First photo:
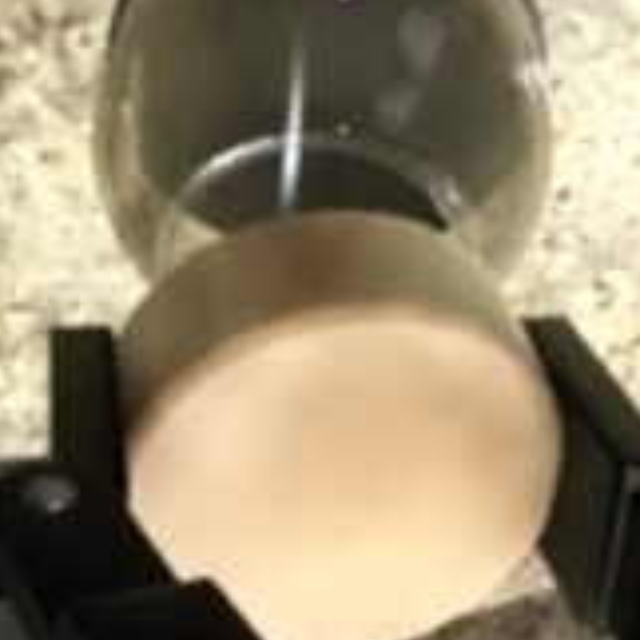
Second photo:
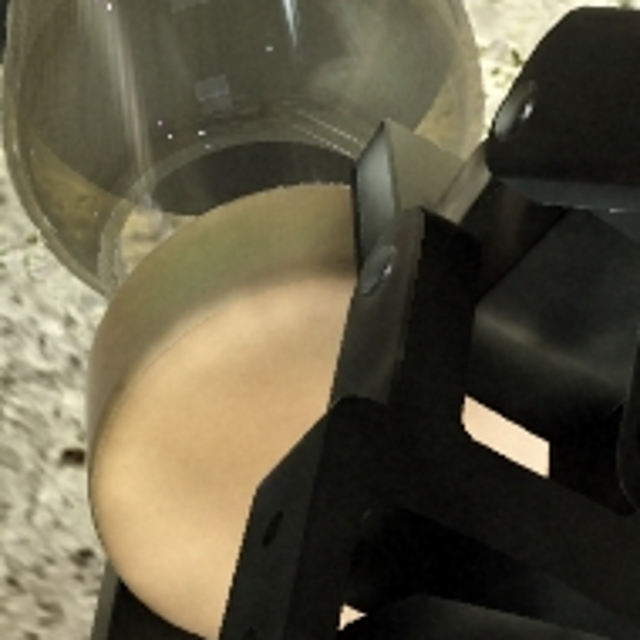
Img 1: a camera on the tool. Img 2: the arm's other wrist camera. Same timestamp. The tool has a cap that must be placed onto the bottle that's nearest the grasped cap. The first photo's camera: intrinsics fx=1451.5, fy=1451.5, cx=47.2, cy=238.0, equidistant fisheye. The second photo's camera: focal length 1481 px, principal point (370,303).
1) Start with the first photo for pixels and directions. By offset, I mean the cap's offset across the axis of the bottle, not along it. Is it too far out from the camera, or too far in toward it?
Too far out from the camera, 2.6 mm.

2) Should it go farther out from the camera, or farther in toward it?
Farther in toward the camera, 2.6 mm.

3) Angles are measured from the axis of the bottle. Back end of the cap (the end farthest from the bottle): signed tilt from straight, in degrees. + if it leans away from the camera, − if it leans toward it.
-4°

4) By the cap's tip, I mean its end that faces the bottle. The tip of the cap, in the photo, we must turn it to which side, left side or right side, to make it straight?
right
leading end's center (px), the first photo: (312,387)
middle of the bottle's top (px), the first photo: (314,273)
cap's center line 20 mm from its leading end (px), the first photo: (341,498)
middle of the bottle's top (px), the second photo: (265,262)
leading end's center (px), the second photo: (303,374)
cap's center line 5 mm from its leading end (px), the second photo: (310,398)
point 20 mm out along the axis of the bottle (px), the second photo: (282,376)
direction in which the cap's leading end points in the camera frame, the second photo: [-0.19, -0.50, 0.84]
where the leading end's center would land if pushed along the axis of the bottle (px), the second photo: (286,265)
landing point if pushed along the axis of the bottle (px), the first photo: (318,290)

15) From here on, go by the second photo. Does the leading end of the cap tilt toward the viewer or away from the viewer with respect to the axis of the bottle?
away

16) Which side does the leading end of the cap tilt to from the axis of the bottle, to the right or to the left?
left

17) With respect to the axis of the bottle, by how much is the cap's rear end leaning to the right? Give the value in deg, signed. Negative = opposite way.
3
